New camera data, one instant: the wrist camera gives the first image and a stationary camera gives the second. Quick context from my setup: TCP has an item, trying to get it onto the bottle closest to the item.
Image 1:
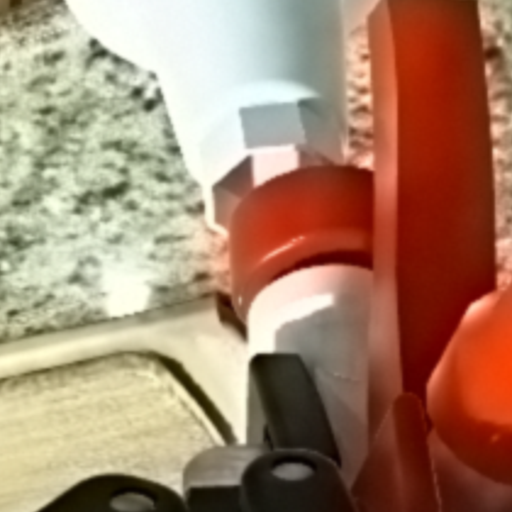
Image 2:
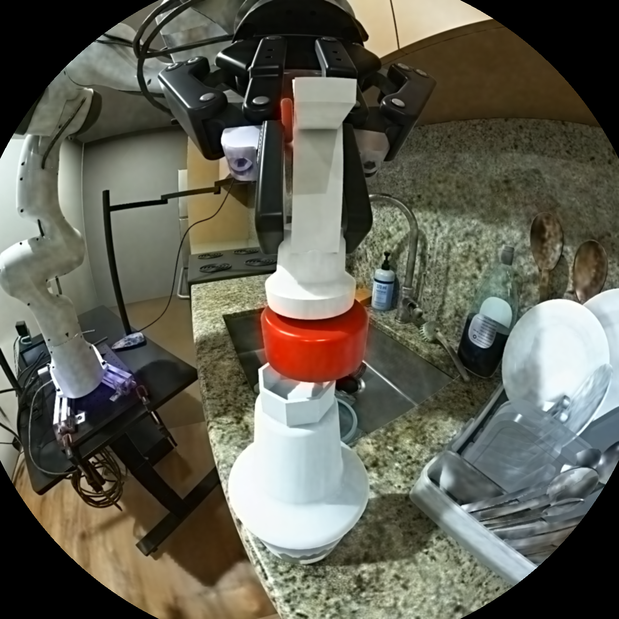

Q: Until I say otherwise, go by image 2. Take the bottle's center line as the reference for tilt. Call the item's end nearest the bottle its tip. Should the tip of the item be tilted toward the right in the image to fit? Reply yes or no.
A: no
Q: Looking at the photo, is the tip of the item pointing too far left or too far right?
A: It's pointing too far right.
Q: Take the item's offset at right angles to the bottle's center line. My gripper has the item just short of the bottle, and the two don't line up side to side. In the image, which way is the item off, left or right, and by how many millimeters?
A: Right, 6 mm
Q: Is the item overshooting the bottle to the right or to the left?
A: right
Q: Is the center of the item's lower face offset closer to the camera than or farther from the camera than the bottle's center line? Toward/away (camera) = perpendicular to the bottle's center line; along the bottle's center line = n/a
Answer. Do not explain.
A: Farther
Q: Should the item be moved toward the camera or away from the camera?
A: toward the camera
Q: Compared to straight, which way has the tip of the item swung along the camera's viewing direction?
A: Away from the camera
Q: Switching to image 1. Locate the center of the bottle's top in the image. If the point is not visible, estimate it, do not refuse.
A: [276, 198]
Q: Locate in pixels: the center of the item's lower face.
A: [321, 230]
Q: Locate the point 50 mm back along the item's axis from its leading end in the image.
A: [352, 488]
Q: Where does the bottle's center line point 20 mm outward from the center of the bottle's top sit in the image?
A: [290, 282]
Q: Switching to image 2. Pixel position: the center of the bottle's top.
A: [295, 375]
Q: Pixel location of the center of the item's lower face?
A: [315, 347]
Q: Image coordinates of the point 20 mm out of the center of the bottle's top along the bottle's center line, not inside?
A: [295, 324]
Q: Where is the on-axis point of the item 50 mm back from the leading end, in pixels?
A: [314, 186]
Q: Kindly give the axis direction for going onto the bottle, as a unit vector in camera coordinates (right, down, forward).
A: [-0.02, 0.91, 0.41]
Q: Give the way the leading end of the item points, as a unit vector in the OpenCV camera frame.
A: [0.01, 0.89, 0.46]
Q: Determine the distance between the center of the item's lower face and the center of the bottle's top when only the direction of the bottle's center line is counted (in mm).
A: 10 mm
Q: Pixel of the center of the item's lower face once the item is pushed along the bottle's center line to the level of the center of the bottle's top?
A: [314, 370]
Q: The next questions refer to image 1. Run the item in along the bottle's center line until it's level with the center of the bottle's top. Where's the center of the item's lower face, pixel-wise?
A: [313, 190]
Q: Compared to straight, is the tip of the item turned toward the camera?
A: Yes
